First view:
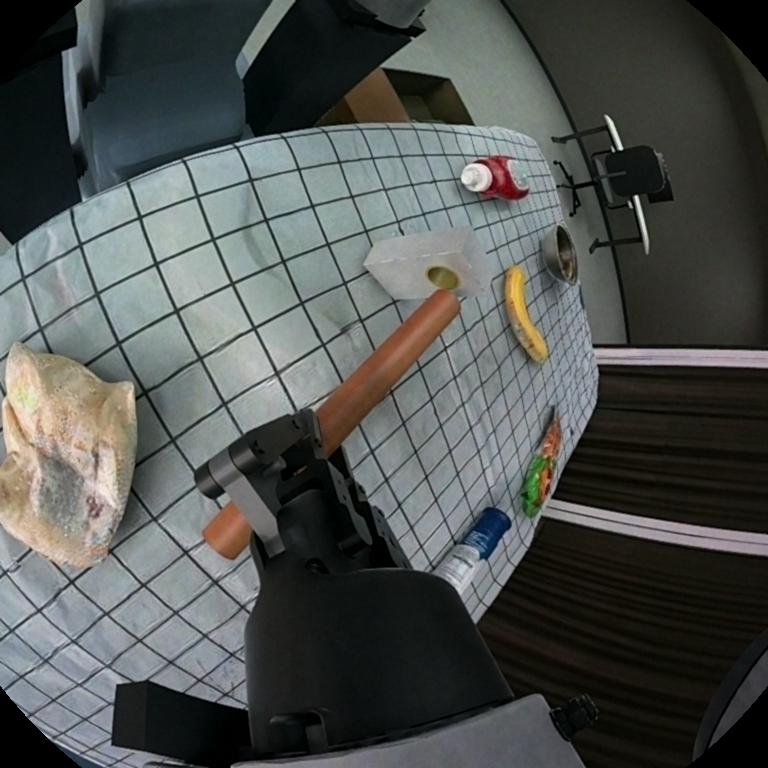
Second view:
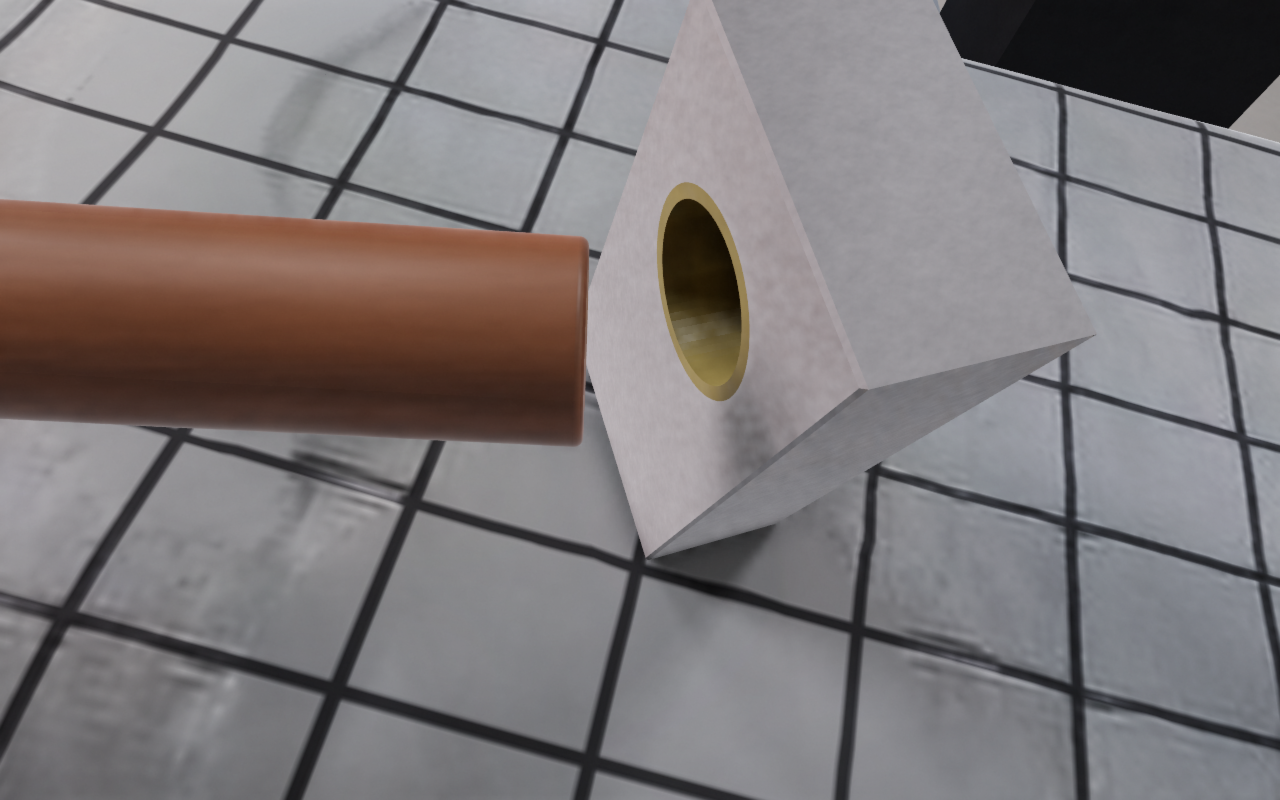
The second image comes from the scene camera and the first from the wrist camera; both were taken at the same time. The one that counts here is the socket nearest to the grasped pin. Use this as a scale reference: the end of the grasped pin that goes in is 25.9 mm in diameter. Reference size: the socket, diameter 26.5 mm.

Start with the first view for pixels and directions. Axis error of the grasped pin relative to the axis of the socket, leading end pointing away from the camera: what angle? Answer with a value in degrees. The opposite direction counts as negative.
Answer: +10
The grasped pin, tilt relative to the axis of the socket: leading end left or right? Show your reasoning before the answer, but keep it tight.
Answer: Leading end at (447, 301)
50 mm back along its center line: (411, 339)
If it were straight, that would be at (428, 355)
The difference has a component of 21.1 px left
At about 1.37 px/mm, that's 21.1 / 1.37 = 15.4 mm
Its rear end leans asin(15.4 / 50) = 18° that way, so its leading end points right
Answer: Right
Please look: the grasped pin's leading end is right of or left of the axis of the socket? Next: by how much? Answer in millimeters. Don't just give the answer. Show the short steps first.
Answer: Leading end at (447, 301), socket at (442, 277)
Gap along the axis ≈ 19.8 mm
Pushed straight in, it lands at (454, 282)
Its miss has a component of 12.7 px right
Scale that way ≈ 1.21 px/mm
Offset = 12.7 / 1.21 = 10.5 mm
Answer: 10.5 mm right
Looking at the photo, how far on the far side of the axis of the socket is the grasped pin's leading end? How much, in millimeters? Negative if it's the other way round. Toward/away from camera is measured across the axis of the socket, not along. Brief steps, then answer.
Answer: The first view: leading end at (447, 301), socket at (442, 277)
The second view: leading end at (588, 343), socket at (698, 294)
Let g be the gap along the axis, d the offset away from the first view's camera, and s the offset to the right in the first view
s ≈ 10.5 mm
In the first view it looks 16.3 mm out along the axis: 0.81 g + 0.59 d - 0.01 s = 16.3
In the second view it looks 3.3 mm across the axis (down is positive): 0.97 d + 0.25 s = 3.3
Solving: g = 19.7 mm, d = 0.7 mm
Answer: +0.7
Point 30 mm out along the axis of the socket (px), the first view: (431, 306)
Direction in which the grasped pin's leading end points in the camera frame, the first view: [0.62, -0.68, 0.39]
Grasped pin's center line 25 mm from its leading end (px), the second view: (383, 331)
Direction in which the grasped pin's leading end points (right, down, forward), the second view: [1.00, 0.05, 0.06]
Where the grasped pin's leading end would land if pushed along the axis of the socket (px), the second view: (731, 314)
